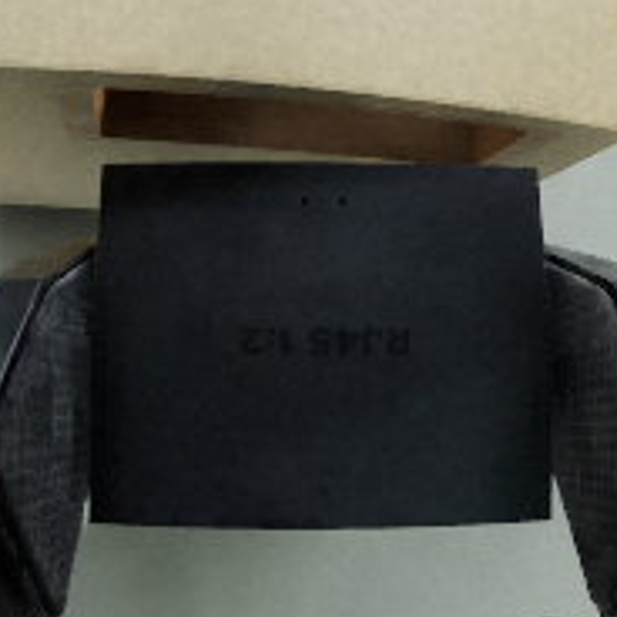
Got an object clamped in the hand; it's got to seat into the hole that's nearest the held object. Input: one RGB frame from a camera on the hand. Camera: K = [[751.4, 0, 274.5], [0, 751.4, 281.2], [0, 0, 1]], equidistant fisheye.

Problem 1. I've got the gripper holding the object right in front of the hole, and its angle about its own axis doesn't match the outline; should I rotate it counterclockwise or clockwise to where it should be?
Rotate it 10° clockwise.
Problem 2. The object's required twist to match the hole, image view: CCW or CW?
CW
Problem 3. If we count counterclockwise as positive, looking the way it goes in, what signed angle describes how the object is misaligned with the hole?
10°
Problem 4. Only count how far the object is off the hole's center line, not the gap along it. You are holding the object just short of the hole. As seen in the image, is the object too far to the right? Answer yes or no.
Yes
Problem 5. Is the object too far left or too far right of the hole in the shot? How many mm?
Right, 1.7 mm
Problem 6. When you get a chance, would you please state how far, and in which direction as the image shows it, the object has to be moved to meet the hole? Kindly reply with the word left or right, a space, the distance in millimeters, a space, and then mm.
left 1.7 mm
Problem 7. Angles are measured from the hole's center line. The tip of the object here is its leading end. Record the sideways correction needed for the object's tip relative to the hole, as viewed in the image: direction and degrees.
Right, 2°
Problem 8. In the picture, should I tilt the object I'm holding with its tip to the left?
No
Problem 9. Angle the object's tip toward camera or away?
toward
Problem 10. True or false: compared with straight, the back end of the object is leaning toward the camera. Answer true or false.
true
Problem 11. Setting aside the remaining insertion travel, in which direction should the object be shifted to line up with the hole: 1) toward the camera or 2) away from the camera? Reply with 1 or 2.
1
